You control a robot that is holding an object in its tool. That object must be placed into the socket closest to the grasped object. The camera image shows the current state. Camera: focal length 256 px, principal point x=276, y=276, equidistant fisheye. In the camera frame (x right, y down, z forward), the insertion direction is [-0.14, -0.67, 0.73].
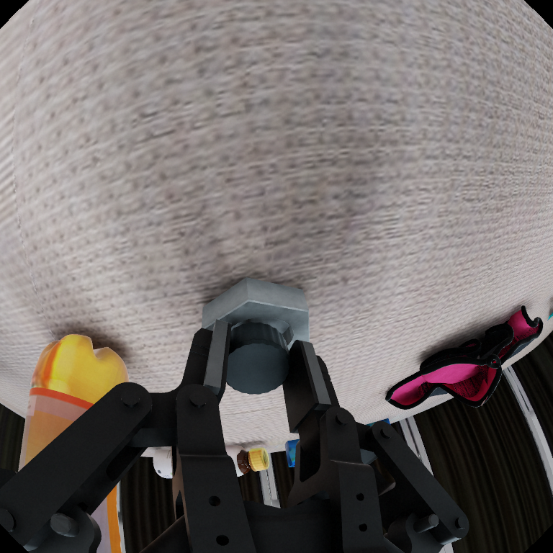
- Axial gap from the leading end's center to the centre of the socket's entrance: 8.0 mm
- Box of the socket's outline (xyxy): [224, 317, 293, 356]
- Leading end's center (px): x=253, y=351
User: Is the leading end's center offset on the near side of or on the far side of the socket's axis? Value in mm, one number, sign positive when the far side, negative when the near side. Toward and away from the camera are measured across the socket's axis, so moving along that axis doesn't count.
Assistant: -2.0
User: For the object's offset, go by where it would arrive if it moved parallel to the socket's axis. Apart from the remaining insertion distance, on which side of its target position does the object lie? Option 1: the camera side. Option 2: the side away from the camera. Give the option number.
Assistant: 1
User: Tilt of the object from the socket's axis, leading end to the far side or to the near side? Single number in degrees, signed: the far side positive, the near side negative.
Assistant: 24.4
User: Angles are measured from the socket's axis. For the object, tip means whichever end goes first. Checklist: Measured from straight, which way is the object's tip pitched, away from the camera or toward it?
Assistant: The tip is pitched 24.4° away from the camera.
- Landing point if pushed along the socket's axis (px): x=252, y=337
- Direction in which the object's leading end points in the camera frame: [-0.14, -0.30, 0.94]
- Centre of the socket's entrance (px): x=259, y=338
